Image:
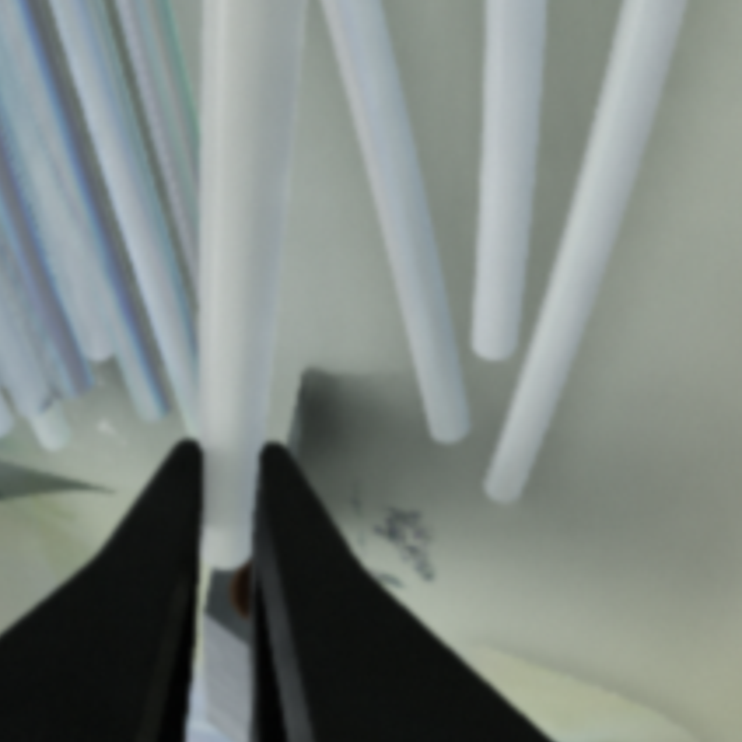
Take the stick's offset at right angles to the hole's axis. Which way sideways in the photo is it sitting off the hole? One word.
left
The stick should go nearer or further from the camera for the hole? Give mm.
Further, 5.9 mm.
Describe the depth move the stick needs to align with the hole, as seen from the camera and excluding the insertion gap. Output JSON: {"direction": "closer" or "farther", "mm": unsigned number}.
{"direction": "farther", "mm": 5.9}
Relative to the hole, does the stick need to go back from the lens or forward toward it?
Back from the lens, 5.9 mm.
